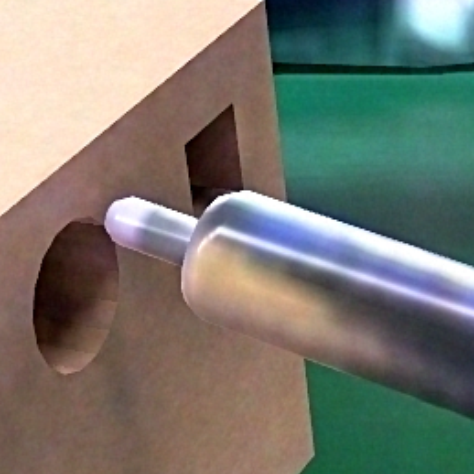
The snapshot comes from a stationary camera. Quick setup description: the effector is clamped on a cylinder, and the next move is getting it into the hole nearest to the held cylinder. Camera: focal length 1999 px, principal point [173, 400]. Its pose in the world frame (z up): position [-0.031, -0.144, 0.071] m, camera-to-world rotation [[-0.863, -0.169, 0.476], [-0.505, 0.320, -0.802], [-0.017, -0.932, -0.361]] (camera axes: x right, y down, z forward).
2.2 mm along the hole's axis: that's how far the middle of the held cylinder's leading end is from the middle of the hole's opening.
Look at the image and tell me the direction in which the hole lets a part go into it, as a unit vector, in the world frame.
[1.00, 0.00, 0.00]

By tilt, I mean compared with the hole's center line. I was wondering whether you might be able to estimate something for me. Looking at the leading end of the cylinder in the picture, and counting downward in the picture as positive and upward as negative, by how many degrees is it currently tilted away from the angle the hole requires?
-10°

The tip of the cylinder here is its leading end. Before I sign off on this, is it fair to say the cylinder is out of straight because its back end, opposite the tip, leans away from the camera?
Yes

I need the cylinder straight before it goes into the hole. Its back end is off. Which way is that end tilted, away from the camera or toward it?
Away from the camera.

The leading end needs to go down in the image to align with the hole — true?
Yes

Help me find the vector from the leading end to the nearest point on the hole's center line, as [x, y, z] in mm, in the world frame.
[0.0, 2.4, -6.4]

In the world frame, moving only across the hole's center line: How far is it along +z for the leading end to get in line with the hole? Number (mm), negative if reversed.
-6

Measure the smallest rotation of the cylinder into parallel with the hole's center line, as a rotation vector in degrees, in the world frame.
[0, 11, -1]
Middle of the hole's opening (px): [77, 295]
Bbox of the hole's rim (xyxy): [32, 217, 119, 373]
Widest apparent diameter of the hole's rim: 157 px
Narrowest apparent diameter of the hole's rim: 82 px
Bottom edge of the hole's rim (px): [65, 374]
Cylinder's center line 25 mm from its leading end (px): [394, 315]
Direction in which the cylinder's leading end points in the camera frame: [-0.86, -0.34, 0.38]
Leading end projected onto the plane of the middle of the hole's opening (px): [90, 212]
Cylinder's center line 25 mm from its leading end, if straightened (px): [398, 258]
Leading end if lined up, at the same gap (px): [100, 299]
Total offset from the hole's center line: 7 mm
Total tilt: 11°
